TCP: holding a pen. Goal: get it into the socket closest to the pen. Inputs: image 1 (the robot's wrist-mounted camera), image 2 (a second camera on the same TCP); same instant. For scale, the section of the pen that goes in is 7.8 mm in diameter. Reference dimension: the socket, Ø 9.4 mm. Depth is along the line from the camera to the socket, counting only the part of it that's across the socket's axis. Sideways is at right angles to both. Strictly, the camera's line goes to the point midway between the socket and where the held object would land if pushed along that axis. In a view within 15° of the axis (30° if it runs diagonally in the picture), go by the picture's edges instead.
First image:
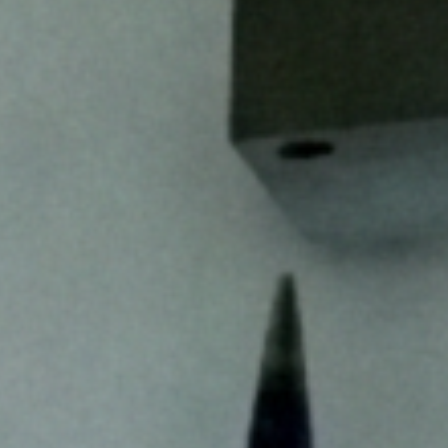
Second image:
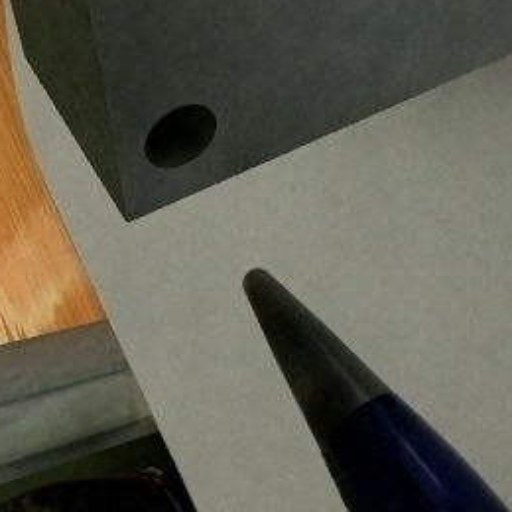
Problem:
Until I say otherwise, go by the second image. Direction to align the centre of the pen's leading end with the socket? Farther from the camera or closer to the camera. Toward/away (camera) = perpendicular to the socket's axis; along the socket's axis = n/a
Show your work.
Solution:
The second image: leading end at [252, 275], socket at [181, 137]
The first image: leading end at [286, 274], socket at [305, 150]
Let g be the gap along the axis, d the offset away from the second image's camera, and s the offset to the right in the second image
s ≈ -2.6 mm
In the second image it looks 15.8 mm out along the axis: 0.75 g + 0.66 d + 0.01 s = 15.8
In the first image it looks -2.2 mm across the axis (right is positive): -0.87 d + 0.49 s = -2.2
Solving: g = 20.2 mm, d = 1.1 mm
=> closer

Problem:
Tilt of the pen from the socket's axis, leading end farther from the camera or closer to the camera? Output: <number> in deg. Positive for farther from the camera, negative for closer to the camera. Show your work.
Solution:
Leading end at [252, 275]
20 mm back along its center line: [368, 436]
If it were straight, that would be at [366, 436]
The difference has a component of 0.8 px farther from the camera
At about 3.83 px/mm, that's 0.8 / 3.83 = 0.2 mm
Its back end leans asin(0.2 / 20) = 1° that way, so its leading end points closer to the camera
=> -1

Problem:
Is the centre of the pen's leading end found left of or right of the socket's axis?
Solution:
left
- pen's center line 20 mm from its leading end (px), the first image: [281, 396]
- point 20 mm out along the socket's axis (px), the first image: [299, 275]
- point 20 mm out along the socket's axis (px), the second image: [269, 255]
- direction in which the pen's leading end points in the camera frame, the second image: [-0.52, -0.59, 0.62]
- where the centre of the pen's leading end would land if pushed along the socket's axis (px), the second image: [166, 155]
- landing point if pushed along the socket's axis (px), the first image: [291, 147]
